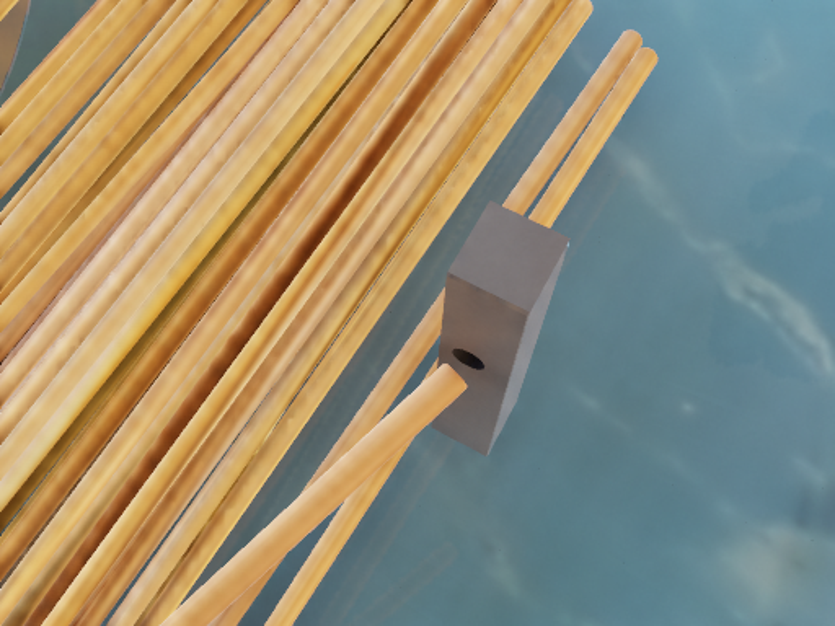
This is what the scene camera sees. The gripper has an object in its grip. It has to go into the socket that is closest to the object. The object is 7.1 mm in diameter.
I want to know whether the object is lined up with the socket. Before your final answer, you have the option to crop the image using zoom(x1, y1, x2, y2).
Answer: zoom(340, 310, 520, 490)
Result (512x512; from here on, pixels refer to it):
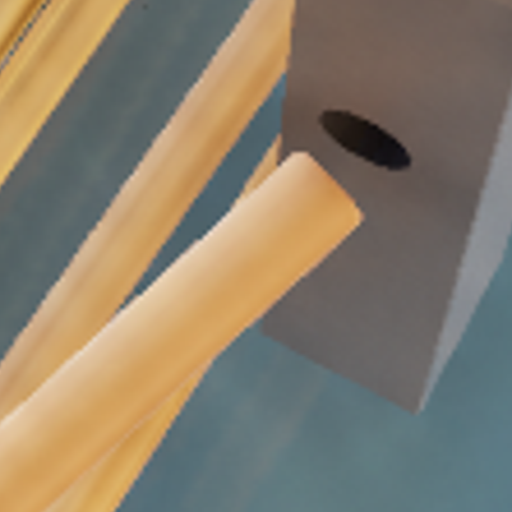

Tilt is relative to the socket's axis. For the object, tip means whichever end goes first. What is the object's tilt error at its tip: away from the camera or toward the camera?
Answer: The tip is off by 14° toward the camera.

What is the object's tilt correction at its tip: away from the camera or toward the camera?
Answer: The tip needs 14° away from the camera.
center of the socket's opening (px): (365, 140)

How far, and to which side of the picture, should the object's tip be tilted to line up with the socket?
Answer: 18° to the left

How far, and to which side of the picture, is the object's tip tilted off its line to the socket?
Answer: 18° to the right
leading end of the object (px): (332, 183)

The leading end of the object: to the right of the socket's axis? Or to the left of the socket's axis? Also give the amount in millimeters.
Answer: 0.5 mm left
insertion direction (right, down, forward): [0.48, -0.80, 0.37]
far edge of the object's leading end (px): (332, 190)
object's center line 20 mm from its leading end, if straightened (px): (204, 409)
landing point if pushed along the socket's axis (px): (357, 139)
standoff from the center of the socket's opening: 4.1 mm
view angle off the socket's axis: 69 degrees
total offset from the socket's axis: 0.9 mm
